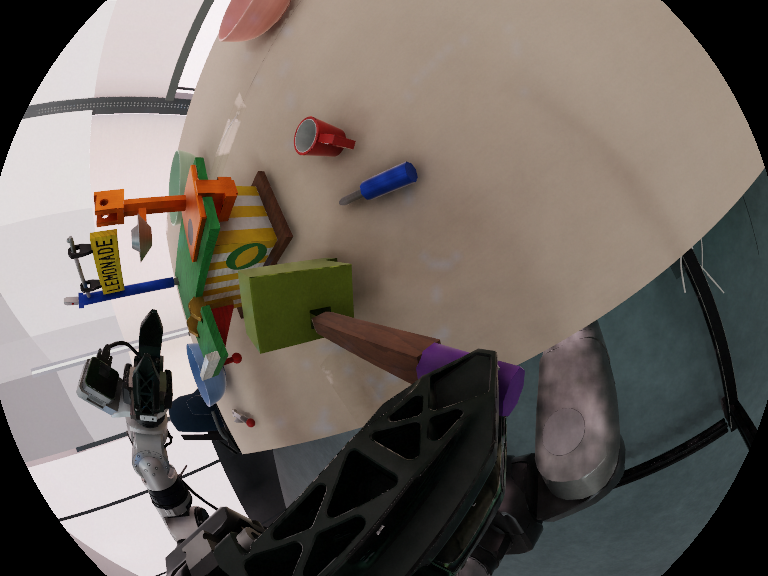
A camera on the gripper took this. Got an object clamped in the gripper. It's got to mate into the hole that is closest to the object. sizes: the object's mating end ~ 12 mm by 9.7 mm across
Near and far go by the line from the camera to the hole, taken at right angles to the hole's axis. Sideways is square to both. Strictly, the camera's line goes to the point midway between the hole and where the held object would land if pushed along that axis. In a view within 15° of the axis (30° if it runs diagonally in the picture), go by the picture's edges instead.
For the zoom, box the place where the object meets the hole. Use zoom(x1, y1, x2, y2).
zoom(260, 280, 370, 390)
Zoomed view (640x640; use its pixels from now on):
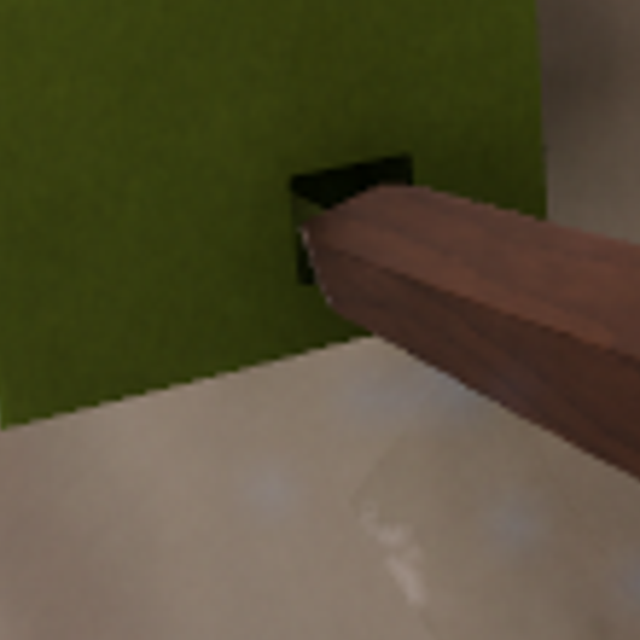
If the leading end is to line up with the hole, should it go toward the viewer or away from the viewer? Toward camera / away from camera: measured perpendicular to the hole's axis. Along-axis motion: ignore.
away
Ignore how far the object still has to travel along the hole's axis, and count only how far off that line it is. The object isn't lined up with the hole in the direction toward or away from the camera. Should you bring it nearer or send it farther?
Farther
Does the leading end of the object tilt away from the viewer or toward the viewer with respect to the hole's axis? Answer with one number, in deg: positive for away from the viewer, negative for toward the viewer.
-1
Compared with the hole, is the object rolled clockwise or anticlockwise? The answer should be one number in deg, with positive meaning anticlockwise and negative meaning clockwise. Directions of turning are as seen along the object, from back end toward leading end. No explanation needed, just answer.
12
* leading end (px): [349, 236]
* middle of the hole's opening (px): [355, 219]
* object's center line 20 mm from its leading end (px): [468, 286]
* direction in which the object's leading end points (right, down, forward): [-0.66, -0.11, 0.74]
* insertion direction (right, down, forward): [-0.63, -0.15, 0.76]
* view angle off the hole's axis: 30°
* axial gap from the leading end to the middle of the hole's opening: 10.1 mm
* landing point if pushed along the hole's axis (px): [303, 210]
